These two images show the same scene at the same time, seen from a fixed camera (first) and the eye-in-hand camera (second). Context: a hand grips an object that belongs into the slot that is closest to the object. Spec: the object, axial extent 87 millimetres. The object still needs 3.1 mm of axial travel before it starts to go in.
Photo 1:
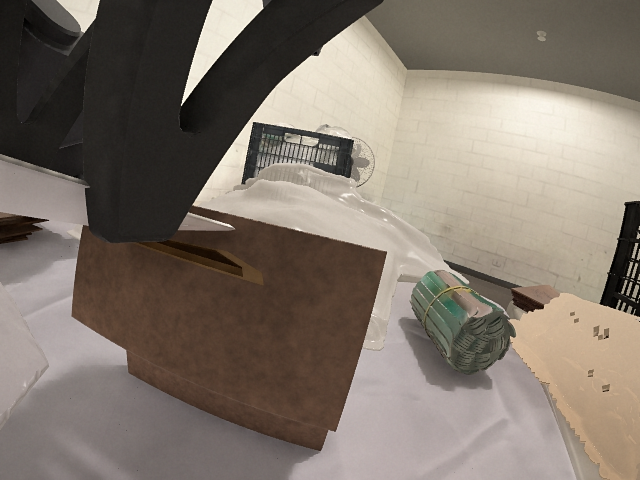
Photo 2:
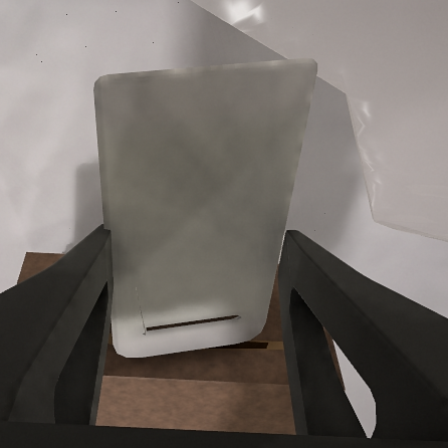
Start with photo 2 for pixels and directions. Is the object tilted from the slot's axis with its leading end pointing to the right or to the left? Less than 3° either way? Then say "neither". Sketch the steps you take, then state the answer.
Leading end at (189, 351)
50 mm back along its center line: (199, 218)
If it were straight, that would be at (204, 216)
The difference has a component of 4.6 px to the left
At about 4.36 px/mm, that's 4.6 / 4.36 = 1.1 mm
Its tail end leans asin(1.1 / 50) = 1° that way, so its leading end points to the right
Final answer: neither
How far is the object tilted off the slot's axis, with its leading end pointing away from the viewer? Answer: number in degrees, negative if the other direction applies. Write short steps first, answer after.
Leading end at (189, 351)
50 mm back along its center line: (199, 218)
If it were straight, that would be at (204, 216)
The difference has a component of 2.1 px toward the viewer
At about 2.72 px/mm, that's 2.1 / 2.72 = 0.8 mm
Its tail end leans asin(0.8 / 50) = 1° that way, so its leading end points away from the viewer
Final answer: 1
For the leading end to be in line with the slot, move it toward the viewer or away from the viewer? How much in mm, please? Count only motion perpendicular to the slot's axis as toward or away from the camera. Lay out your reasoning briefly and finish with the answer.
Photo 2: leading end at (189, 351), slot at (190, 344)
Photo 1: leading end at (171, 228), slot at (172, 246)
Let g be the gap along the axis, d the offset away from photo 2's camera, and s the offset to the right in photo 2
s ≈ -0.1 mm
In photo 2 it looks -1.9 mm out along the axis: 0.62 g + 0.78 d = -1.9
In photo 1 it looks -4.7 mm across the axis (down is positive): 0.96 d - 0.28 s = -4.7
Solving: g = 3.1 mm, d = -4.9 mm
Final answer: Away, 4.9 mm
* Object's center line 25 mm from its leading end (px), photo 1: (108, 217)
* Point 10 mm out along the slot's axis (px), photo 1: (150, 244)
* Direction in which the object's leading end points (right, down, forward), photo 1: [0.10, 0.07, 0.99]
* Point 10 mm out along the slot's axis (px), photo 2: (192, 323)
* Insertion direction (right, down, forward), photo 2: [-0.02, 0.75, 0.66]
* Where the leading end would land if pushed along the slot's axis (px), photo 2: (188, 358)
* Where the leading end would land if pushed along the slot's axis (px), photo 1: (177, 229)
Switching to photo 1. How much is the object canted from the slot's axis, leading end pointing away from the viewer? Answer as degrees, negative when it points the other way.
1
